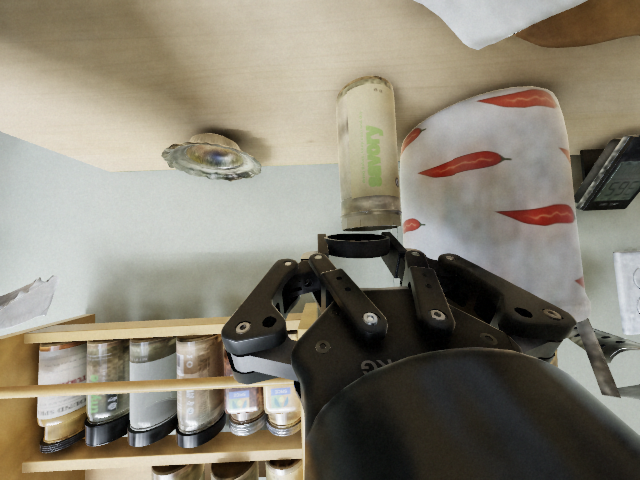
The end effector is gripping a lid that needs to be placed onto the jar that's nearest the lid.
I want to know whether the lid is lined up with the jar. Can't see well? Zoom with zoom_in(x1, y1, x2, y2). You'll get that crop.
zoom_in(290, 160, 440, 310)
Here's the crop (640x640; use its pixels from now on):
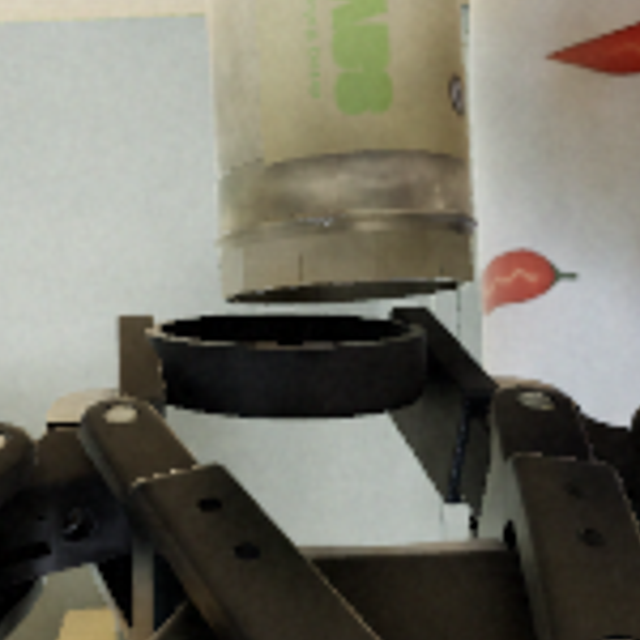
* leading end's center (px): (281, 327)
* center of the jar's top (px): (343, 293)
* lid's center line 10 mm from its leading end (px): (281, 381)
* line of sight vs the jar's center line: 85.0°
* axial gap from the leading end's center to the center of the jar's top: 5.5 mm
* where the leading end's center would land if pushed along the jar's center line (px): (280, 297)
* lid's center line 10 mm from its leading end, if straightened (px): (284, 381)

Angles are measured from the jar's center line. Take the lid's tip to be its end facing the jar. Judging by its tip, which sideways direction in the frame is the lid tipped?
Right

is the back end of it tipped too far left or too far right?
left

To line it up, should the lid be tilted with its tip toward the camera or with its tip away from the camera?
Tilt it 10.1° with its tip away from the camera.
